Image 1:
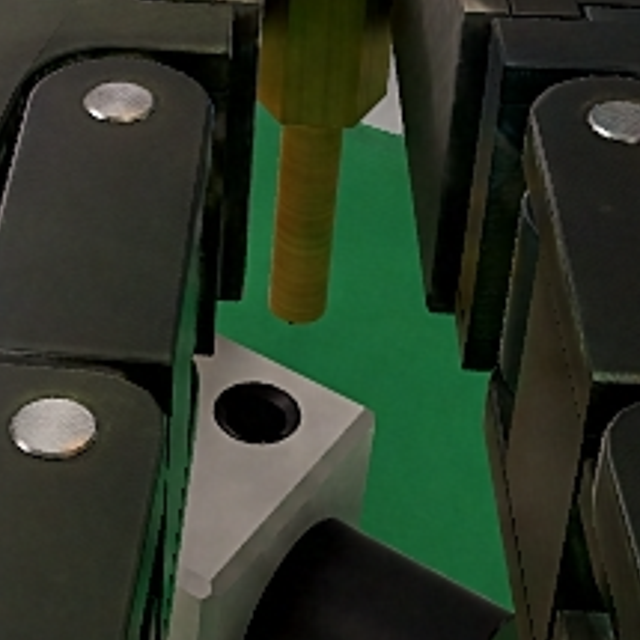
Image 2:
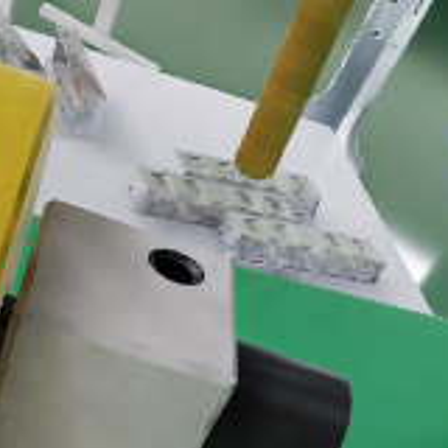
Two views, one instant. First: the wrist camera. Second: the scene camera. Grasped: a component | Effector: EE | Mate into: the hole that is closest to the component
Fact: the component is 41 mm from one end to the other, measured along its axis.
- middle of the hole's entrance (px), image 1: (257, 412)
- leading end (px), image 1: (297, 311)
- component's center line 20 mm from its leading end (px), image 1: (313, 122)
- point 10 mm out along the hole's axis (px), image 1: (266, 330)
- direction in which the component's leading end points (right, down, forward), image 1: [-0.03, 0.83, 0.56]
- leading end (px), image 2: (251, 172)
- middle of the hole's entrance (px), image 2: (176, 266)
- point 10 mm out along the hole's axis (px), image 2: (207, 196)
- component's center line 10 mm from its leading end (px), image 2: (290, 84)
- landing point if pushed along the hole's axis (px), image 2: (200, 279)
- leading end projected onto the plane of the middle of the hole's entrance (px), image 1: (282, 435)
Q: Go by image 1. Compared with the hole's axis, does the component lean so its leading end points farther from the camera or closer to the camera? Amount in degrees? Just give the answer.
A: 1° closer
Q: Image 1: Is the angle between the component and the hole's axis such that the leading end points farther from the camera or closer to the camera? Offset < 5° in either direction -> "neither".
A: neither
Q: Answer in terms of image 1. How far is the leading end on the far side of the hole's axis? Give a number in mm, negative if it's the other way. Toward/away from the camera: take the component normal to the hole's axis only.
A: -2.5
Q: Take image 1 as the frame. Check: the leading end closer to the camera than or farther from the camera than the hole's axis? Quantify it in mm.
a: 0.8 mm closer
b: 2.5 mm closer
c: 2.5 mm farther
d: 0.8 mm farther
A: b
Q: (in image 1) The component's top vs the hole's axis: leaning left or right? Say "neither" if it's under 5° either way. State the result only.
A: neither
